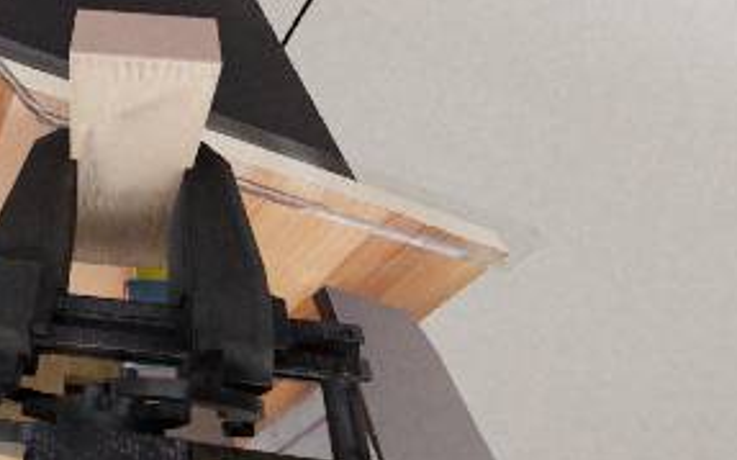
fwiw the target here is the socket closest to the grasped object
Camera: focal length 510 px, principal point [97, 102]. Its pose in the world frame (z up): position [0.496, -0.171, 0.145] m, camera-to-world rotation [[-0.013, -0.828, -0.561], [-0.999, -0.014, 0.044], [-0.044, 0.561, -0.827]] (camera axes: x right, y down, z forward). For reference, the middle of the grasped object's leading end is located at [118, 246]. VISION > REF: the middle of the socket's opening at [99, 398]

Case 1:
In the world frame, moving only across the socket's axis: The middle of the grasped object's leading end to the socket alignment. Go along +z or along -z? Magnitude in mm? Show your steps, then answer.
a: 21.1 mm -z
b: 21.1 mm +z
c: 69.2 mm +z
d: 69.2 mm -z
Move right ≈ -3.2 mm, along [-0.04, -1.00, 0.04]
Move to the far side ≈ -21.7 mm, along [0.20, -0.05, -0.98]
z: -3.2 × 0.04 + -21.7 × -0.98 = 21.1 mm
Answer: b
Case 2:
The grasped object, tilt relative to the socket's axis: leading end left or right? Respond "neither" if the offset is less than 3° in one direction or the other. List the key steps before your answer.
Leading end at [118, 246]
50 mm back along its center line: [129, 154]
If it were straight, that would be at [126, 150]
The difference has a component of 2.8 px right
At about 3.88 px/mm, that's 2.8 / 3.88 = 0.7 mm
Its tail end leans asin(0.7 / 50) = 1° that way, so its leading end points left
Answer: neither
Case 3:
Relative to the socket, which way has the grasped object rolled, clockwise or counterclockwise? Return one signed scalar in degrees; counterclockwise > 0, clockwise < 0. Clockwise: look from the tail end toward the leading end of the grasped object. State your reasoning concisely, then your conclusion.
Across its leading end, its midline runs from [74, 242] to [162, 250]
Matched to the socket, that would run from [74, 243] to [162, 249]
So it's rolled about 1° clockwise
Answer: -1
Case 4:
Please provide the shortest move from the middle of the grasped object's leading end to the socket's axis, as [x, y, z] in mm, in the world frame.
[-4.1, 4.2, 21.1]
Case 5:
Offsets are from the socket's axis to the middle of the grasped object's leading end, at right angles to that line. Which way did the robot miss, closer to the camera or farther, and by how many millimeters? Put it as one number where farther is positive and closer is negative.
+21.7 mm
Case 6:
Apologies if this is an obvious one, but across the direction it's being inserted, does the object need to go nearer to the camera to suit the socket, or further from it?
nearer
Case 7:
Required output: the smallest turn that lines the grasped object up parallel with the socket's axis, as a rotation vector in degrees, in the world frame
[0, 1, 1]
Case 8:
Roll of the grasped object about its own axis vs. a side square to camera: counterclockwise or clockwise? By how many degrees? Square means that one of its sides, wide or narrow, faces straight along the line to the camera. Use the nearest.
3° counterclockwise
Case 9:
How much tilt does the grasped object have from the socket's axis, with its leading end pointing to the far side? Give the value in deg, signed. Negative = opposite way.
1
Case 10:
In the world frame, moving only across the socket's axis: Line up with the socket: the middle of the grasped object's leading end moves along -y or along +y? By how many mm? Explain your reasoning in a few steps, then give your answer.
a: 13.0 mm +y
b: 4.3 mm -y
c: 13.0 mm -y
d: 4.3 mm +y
Move right ≈ -3.2 mm, along [-0.04, -1.00, 0.04]
Move to the far side ≈ -21.7 mm, along [0.20, -0.05, -0.98]
y: -3.2 × -1.0 + -21.7 × -0.05 = 4.3 mm
Answer: d
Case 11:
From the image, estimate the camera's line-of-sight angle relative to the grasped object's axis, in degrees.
27
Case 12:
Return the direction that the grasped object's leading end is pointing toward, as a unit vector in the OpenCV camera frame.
[-0.02, 0.68, 0.73]
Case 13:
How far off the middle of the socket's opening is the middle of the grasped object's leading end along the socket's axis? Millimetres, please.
Hard to tell when looking along the axis: probably 77 to 104 mm. A side view would help.
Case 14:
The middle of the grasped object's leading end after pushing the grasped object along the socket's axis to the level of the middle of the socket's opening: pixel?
[110, 345]
